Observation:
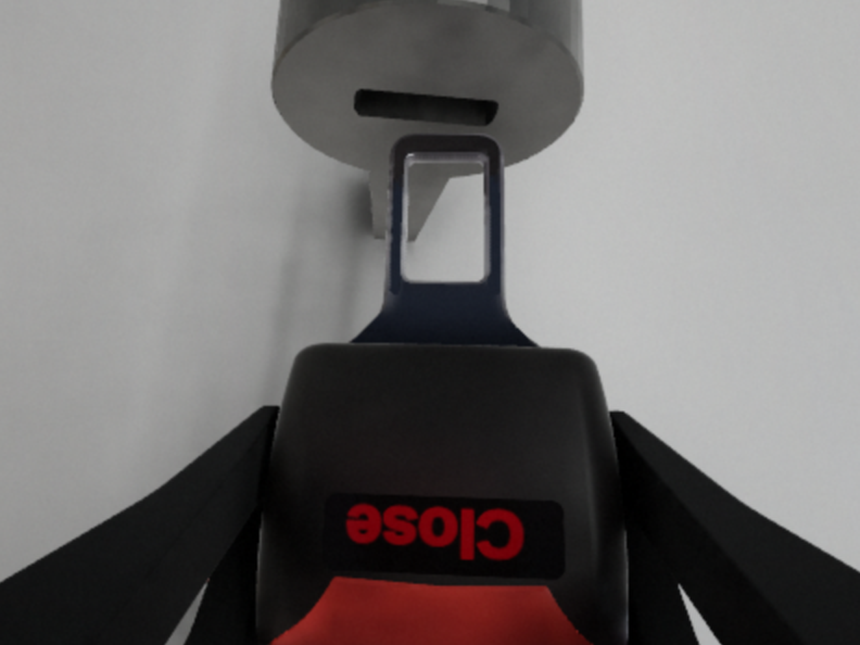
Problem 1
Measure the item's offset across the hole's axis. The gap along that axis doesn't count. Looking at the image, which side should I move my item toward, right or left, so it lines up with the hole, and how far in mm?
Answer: Left, 4.0 mm
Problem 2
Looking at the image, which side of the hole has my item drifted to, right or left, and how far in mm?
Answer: Right, 4.0 mm
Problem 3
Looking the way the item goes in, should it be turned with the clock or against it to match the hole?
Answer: With it
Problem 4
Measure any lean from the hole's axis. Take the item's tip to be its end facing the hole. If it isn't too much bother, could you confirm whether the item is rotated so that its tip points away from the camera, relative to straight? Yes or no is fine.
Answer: Yes
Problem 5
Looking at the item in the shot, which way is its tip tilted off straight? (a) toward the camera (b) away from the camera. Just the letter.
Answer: b
